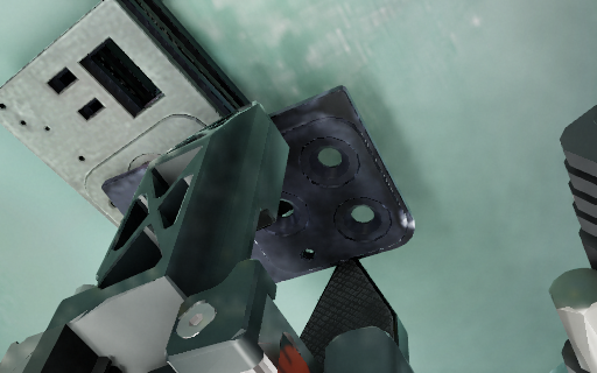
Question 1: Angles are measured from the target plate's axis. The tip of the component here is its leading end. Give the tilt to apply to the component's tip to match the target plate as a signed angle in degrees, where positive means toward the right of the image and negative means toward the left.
-4°
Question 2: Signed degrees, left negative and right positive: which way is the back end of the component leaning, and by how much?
-4°
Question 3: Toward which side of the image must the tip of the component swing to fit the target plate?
Left
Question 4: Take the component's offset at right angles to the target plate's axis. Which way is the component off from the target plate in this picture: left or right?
right
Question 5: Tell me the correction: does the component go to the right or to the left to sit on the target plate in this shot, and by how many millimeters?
To the left, 23.2 millimeters
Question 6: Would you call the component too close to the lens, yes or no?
Yes
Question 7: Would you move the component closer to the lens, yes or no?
No
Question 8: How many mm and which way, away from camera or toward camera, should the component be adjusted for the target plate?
7.8 mm away from the camera.
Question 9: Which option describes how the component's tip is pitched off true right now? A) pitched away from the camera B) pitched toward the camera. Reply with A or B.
B
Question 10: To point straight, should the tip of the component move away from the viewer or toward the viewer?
away
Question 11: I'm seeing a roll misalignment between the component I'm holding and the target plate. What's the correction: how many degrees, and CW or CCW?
9° CCW
